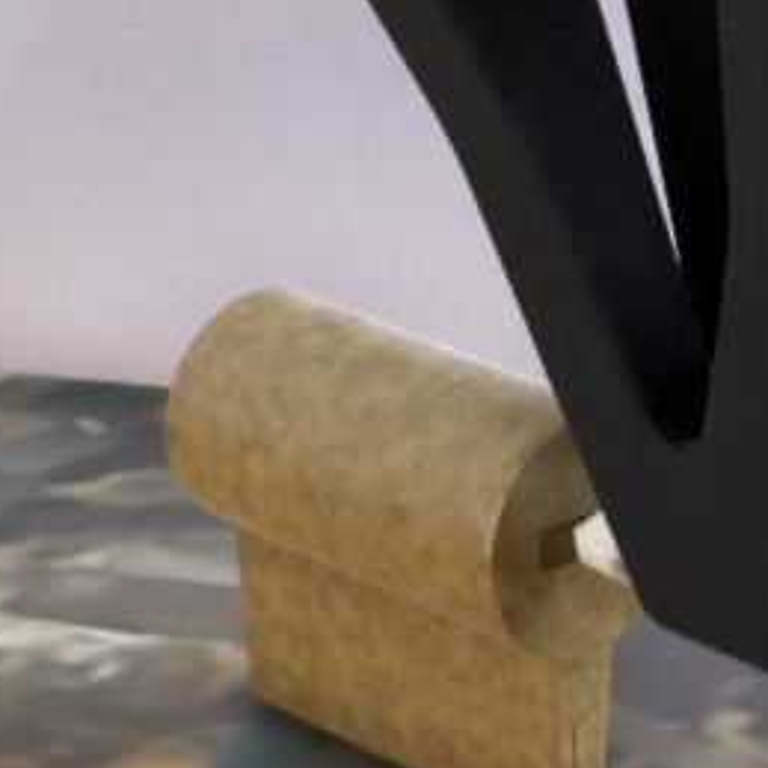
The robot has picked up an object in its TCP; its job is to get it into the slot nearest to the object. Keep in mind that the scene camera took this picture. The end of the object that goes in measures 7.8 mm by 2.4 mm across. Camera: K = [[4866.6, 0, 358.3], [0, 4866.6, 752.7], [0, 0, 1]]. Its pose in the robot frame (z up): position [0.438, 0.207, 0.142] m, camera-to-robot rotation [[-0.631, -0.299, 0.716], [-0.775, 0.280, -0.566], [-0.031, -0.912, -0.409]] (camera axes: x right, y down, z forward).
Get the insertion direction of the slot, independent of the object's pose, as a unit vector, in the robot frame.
[1.00, 0.00, 0.00]

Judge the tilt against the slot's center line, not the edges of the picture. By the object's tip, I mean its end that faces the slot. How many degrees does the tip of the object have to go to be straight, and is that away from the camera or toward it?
4°, toward the camera

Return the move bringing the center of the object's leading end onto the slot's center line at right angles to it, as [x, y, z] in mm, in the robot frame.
[0.0, -0.5, -1.6]

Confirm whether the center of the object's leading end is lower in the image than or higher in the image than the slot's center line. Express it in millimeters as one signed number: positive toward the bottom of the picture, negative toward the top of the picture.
-1

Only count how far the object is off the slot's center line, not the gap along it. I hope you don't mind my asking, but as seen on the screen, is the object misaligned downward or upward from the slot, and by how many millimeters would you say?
Upward, 1 mm

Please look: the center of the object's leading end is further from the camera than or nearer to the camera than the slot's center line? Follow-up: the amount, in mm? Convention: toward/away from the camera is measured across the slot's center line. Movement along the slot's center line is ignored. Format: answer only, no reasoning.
1 mm nearer

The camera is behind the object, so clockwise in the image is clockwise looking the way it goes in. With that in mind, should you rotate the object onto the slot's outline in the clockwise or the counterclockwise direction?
Rotate it in the clockwise direction.

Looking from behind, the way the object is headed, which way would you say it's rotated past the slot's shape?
Counterclockwise.

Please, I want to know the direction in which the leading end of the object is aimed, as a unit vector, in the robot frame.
[1.00, -0.06, -0.03]

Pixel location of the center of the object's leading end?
[598, 522]

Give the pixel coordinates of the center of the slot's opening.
[587, 536]

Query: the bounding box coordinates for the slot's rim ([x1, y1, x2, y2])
[538, 499, 635, 574]

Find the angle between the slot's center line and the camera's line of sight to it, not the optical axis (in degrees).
46

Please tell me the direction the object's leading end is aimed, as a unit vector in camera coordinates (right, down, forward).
[-0.58, -0.29, 0.76]

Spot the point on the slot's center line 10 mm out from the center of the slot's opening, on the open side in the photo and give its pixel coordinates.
[689, 577]

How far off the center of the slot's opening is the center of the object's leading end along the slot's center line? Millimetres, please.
2 mm

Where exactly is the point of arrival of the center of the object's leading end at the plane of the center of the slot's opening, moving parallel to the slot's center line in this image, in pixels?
[581, 515]
